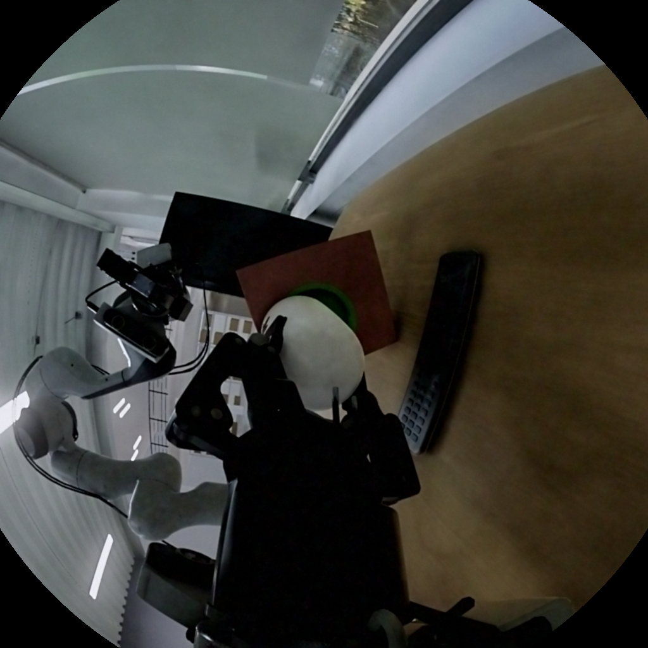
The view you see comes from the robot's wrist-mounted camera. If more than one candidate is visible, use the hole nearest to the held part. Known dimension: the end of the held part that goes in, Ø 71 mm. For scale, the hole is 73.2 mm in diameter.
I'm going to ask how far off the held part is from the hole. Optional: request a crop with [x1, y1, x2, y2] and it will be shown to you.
[210, 230, 400, 420]
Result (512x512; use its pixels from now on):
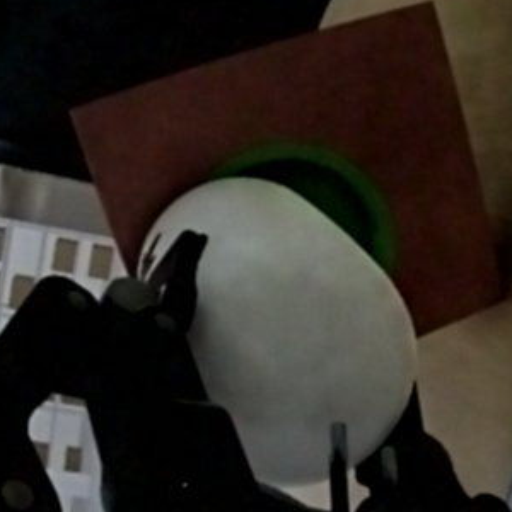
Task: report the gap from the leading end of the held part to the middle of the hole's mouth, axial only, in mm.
4
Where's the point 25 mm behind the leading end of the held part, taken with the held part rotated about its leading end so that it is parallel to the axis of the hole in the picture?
(252, 294)
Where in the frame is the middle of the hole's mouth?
(287, 258)
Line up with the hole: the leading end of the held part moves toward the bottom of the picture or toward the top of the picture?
up
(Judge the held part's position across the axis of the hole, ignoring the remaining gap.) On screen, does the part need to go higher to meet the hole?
Yes
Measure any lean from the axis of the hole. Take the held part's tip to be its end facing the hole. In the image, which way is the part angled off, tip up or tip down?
Tip up
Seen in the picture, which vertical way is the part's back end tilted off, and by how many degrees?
Down, 2.4°
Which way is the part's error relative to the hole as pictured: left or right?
Left
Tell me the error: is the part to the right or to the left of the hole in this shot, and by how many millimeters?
To the left, 19 millimeters
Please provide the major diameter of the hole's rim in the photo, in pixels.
200
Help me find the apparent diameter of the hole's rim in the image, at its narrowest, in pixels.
188
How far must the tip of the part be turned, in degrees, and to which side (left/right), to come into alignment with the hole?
2.0 degrees, left
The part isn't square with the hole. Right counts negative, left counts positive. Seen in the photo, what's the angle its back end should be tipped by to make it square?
-2.0°
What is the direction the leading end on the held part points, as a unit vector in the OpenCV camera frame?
[-0.23, -0.25, 0.94]
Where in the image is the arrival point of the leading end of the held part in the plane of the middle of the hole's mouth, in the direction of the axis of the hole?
(237, 273)
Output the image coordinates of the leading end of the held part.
(238, 275)
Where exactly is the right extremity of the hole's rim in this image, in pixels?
(381, 253)
